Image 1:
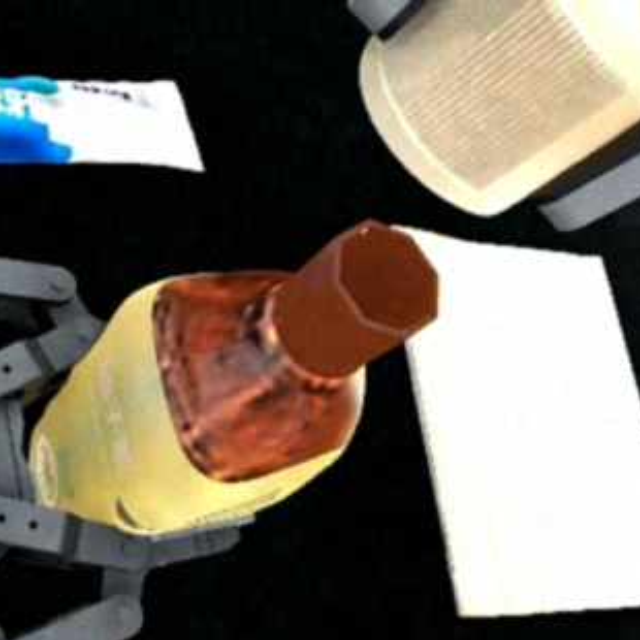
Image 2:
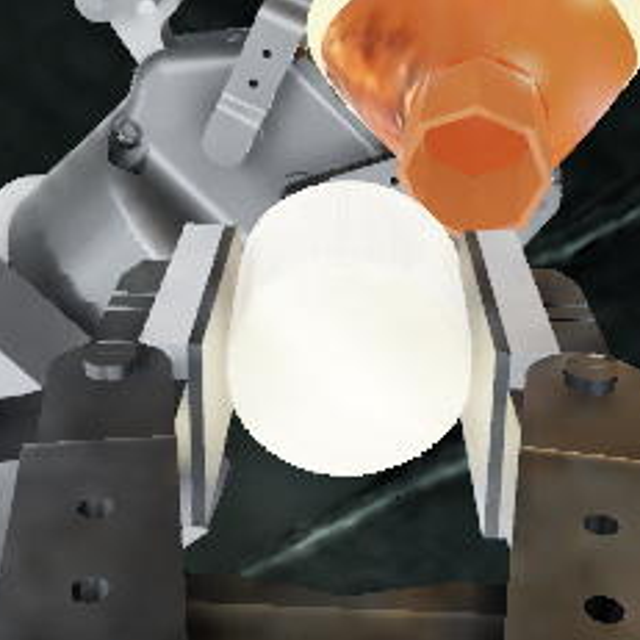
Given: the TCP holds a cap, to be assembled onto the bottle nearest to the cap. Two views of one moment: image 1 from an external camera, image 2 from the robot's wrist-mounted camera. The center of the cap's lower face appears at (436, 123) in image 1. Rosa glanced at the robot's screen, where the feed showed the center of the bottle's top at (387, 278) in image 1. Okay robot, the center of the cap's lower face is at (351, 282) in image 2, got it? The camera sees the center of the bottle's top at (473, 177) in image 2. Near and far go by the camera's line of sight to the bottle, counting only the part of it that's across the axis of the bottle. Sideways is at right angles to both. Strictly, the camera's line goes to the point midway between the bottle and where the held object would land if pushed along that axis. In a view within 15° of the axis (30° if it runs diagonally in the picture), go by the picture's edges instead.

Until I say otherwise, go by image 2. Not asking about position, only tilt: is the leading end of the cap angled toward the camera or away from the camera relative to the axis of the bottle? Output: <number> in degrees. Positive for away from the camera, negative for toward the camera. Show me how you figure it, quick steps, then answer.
If it were straight, the cap would be seen about 33° from end-on
It's seen about 26° from end-on
Its rear end leans 33 - 26 = 7° toward the camera, so its leading end points away from the camera
Answer: 7
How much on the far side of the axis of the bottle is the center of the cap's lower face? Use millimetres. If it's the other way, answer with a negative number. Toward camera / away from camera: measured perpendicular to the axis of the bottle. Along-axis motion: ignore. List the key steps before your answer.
Image 2: leading end at (351, 282), bottle at (473, 177)
Image 1: leading end at (436, 123), bottle at (387, 278)
Let g be the gap along the axis, d the offset away from image 2's camera, and s the offset to the right in image 2
s ≈ -15.4 mm
In image 2 it looks 15.7 mm out along the axis: 0.45 g + 0.89 d + 0.08 s = 15.7
In image 1 it looks 17.8 mm out along the axis: 0.73 g - 0.66 d + 0.17 s = 17.8
Solving: g = 31.0 mm, d = 3.4 mm
Answer: 3.4
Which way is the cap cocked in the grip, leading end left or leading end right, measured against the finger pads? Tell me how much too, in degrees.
0°
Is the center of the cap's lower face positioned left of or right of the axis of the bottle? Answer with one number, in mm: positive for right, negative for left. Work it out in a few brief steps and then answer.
Leading end at (351, 282), bottle at (473, 177)
Gap along the axis ≈ 31.1 mm
Pushed straight on, it lands at (374, 181)
Its miss has a component of 97.0 px left
Scale that way ≈ 6.29 px/mm
Offset = 97.0 / 6.29 = 15.4 mm
Answer: -15.4
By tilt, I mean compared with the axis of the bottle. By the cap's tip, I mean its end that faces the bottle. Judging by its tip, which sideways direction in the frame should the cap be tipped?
Right
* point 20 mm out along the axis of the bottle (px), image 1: (467, 221)
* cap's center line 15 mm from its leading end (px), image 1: (532, 49)
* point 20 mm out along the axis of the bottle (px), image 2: (469, 239)
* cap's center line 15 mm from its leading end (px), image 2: (350, 334)
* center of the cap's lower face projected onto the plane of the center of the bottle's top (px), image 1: (318, 232)
